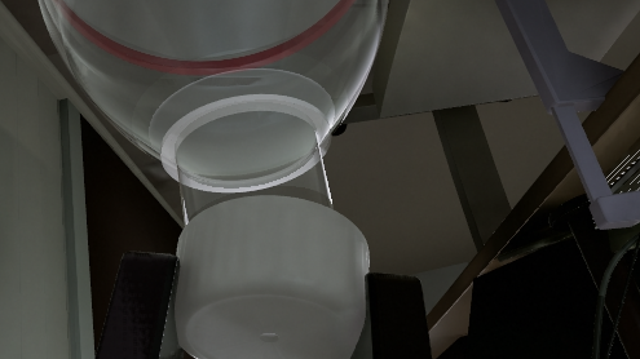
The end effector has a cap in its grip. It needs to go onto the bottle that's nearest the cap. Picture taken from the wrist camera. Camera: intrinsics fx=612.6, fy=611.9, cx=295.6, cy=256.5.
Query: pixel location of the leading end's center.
(273, 258)

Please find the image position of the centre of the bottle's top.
(248, 153)

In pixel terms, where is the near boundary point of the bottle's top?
(238, 102)

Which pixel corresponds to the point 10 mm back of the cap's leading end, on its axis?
(270, 318)

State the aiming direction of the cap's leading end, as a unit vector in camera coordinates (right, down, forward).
[0.02, -0.81, 0.58]

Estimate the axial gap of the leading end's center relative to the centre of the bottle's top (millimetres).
22.0 mm

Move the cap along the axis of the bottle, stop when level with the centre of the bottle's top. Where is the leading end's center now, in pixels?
(250, 129)

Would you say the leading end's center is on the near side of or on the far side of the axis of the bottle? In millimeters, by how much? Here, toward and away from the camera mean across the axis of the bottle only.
near side, 6.9 mm

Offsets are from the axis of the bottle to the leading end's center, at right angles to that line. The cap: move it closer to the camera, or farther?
Farther

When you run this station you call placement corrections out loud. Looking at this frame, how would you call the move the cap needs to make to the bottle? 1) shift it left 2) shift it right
1

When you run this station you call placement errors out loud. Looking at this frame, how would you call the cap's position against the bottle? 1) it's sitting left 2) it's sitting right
2

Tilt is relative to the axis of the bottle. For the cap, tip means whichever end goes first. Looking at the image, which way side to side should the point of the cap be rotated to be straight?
Left

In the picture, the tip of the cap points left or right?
right

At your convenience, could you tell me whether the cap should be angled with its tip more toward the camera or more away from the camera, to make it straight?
Toward

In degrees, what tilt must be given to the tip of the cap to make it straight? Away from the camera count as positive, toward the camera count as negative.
-15°
